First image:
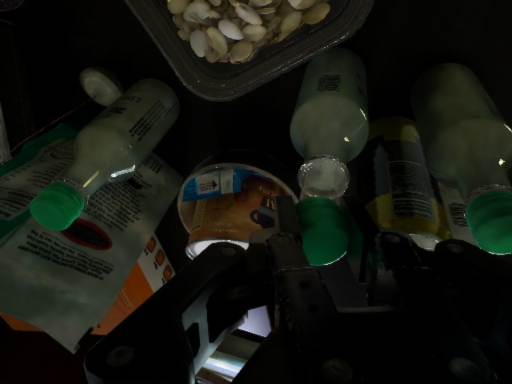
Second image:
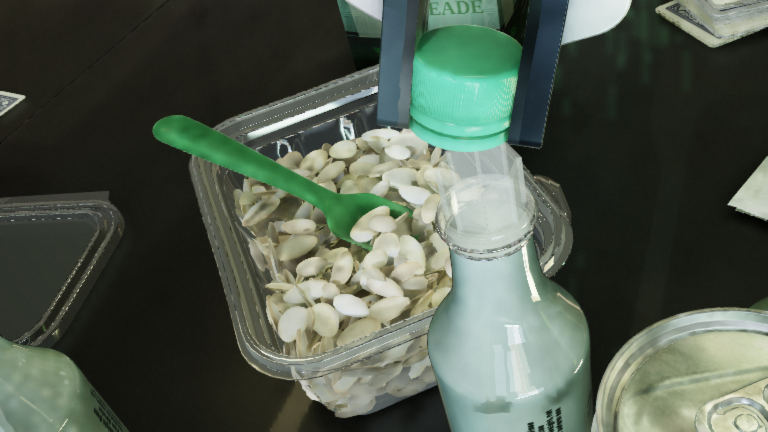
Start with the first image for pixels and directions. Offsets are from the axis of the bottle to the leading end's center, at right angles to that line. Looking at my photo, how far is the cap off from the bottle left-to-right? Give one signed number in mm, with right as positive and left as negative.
-2.0 mm

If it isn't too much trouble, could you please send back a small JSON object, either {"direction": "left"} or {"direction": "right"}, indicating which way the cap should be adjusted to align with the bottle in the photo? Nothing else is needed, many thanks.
{"direction": "right"}

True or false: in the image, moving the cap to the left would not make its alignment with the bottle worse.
False

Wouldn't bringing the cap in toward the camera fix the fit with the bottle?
Yes

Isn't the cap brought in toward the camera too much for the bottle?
No

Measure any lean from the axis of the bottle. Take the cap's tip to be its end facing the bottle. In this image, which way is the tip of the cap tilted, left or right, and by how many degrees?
Left, 13 degrees

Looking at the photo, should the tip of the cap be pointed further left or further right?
It should be pointed further right.

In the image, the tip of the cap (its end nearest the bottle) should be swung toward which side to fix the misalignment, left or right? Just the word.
right

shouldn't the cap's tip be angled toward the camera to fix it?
yes
